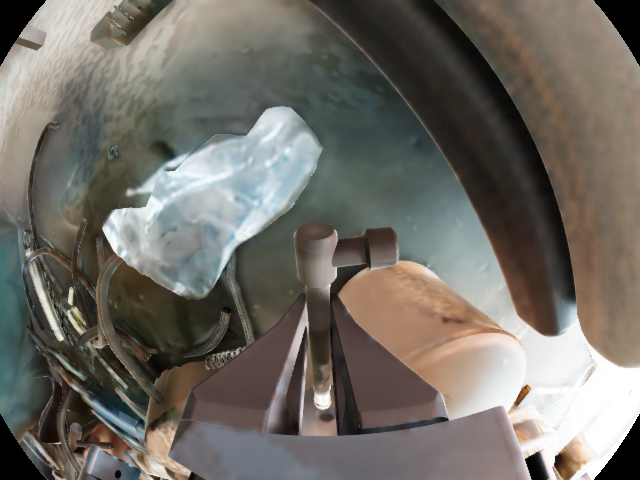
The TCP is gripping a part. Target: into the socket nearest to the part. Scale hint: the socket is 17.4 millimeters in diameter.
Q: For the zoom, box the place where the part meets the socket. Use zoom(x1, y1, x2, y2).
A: zoom(270, 350, 370, 450)
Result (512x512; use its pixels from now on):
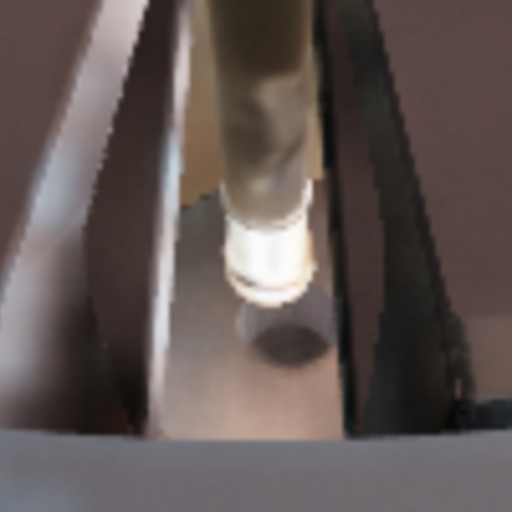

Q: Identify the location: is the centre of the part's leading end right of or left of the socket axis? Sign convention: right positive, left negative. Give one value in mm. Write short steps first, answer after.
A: Leading end at [270, 270], socket at [289, 323]
Gap along the axis ≈ 25.3 mm
Pushed straight in, it lands at [271, 322]
Its miss has a component of 17.7 px left
Scale that way ≈ 5.86 px/mm
Offset = 17.7 / 5.86 = 3.0 mm
Answer: -3.0

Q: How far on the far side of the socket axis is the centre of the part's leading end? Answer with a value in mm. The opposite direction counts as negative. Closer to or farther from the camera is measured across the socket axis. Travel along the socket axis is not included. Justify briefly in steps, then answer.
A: Leading end at [270, 270], socket at [289, 323]
Gap along the axis ≈ 25.3 mm
Pushed straight in, it lands at [271, 322]
Its miss has a component of 0.7 px farther from the camera
Scale that way ≈ 5.09 px/mm
Offset = 0.7 / 5.09 = 0.1 mm
Answer: 0.1
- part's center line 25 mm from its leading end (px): [267, 208]
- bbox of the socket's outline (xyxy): [237, 278, 340, 368]
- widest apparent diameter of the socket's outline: 103 px
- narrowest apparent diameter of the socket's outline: 89 px
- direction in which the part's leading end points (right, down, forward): [0.03, 0.86, 0.51]
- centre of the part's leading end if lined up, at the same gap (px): [289, 271]
